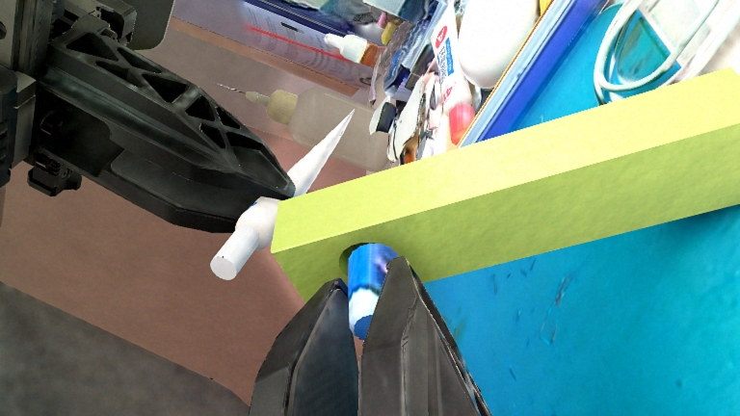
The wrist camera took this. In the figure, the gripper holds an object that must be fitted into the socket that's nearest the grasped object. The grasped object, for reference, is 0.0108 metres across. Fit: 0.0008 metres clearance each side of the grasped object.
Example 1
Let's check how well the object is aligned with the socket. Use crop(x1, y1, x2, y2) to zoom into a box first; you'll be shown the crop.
crop(320, 140, 530, 350)
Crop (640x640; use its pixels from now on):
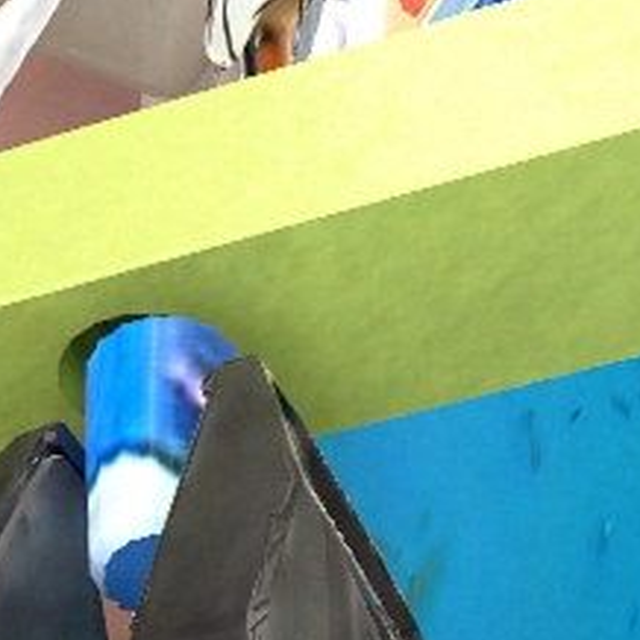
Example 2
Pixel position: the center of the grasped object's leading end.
[165, 373]
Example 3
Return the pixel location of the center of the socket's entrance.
[143, 375]
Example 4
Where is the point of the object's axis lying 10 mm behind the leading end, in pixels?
[164, 473]
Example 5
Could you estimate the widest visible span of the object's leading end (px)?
158 px
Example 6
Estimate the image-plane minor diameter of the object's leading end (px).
120 px
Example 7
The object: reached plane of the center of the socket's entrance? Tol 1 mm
No
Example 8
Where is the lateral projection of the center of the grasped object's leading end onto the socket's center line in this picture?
[142, 430]
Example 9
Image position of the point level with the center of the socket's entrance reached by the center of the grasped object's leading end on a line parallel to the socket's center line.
[164, 318]
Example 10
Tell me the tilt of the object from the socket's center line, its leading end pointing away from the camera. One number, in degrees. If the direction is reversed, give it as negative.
5
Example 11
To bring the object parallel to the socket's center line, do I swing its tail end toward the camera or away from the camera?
Away
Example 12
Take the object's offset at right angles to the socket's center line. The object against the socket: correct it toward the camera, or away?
away
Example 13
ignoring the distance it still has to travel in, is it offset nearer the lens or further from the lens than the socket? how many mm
nearer the lens, 5.8 mm
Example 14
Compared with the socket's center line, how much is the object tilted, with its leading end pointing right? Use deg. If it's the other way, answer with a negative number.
1
